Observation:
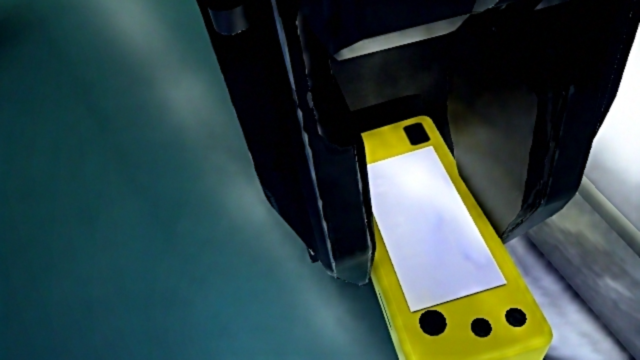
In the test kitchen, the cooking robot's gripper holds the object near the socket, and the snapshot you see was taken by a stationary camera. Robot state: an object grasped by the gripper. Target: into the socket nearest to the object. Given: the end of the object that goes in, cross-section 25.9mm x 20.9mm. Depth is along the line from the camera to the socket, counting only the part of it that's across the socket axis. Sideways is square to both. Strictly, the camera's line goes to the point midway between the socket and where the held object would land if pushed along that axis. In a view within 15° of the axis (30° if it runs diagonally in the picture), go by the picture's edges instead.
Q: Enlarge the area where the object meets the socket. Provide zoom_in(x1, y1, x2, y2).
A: zoom_in(200, 0, 560, 360)
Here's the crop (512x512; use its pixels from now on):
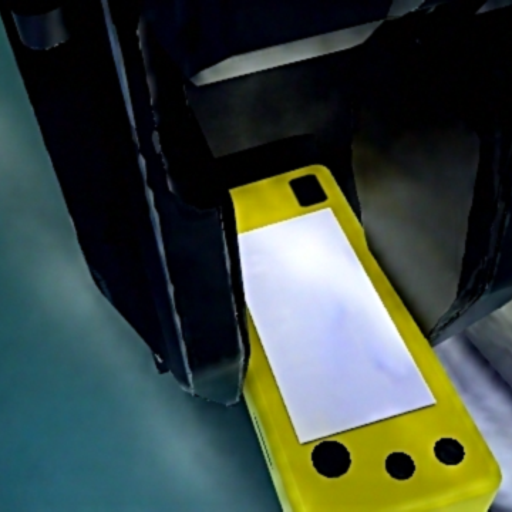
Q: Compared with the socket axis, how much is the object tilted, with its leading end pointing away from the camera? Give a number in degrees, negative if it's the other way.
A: -5
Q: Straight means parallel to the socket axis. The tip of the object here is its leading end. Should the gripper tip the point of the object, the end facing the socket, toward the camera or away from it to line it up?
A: Away from it
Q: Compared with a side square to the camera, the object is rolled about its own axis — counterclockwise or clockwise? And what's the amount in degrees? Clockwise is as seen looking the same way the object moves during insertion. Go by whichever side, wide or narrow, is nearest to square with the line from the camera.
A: clockwise, 11°
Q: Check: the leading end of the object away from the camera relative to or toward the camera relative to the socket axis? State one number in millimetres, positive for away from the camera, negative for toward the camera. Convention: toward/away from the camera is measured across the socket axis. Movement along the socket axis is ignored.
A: 2.6
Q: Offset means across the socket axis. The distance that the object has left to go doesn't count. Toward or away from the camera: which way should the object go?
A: Toward the camera
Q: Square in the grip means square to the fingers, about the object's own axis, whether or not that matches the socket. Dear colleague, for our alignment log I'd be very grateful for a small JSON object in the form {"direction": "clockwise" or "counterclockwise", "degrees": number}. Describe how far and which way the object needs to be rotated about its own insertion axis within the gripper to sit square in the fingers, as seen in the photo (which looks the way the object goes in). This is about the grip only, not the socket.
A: {"direction": "clockwise", "degrees": 2}
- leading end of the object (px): x=258, y=215
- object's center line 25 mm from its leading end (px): x=305, y=321
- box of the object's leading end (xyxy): [185, 157, 324, 267]
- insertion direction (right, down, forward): [-0.21, -0.67, 0.71]
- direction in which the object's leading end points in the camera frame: [-0.22, -0.73, 0.65]
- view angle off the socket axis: 43°
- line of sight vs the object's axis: 49°
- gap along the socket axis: 2.4 mm
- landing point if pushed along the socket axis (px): x=255, y=207
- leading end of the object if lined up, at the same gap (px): x=249, y=209
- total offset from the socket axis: 2.8 mm
